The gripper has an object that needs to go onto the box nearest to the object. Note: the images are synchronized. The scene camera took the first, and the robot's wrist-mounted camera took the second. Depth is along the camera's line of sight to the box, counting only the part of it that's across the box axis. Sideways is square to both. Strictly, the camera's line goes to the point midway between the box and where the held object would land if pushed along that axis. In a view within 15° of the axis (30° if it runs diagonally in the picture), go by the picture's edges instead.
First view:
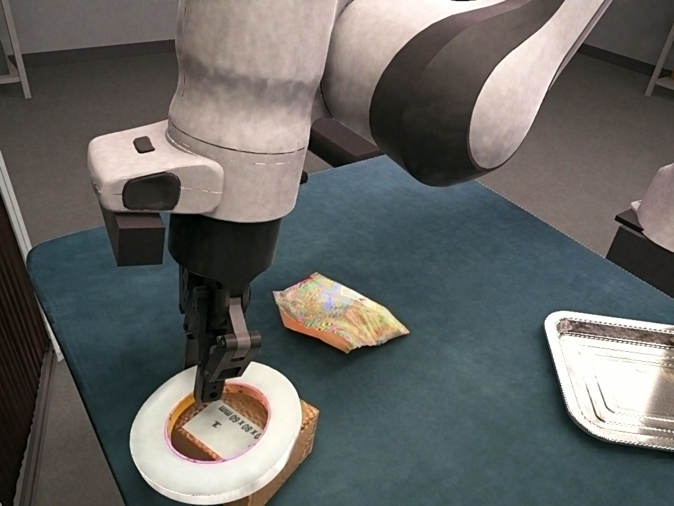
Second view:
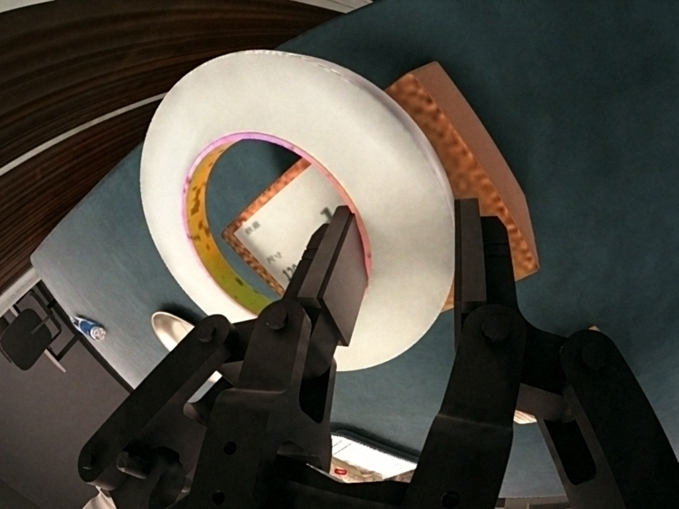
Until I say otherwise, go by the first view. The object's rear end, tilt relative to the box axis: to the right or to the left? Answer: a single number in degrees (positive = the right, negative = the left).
-4.0

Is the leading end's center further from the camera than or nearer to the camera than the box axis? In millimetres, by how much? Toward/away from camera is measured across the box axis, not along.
Nearer, 26.3 mm

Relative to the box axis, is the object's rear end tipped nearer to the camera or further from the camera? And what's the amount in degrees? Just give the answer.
Further, 1.3°
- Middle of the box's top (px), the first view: (233, 409)
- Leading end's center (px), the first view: (221, 428)
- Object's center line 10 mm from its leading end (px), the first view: (219, 419)
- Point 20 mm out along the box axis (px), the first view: (232, 392)
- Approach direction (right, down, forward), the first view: [-0.08, 0.81, 0.58]
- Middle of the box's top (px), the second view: (360, 252)
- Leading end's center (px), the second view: (283, 233)
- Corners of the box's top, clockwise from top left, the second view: (218, 235), (404, 64), (544, 273), (335, 350)
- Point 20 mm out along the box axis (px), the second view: (344, 285)
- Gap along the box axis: 11.8 mm
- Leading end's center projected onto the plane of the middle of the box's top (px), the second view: (297, 218)
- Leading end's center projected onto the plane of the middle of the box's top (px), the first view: (221, 437)
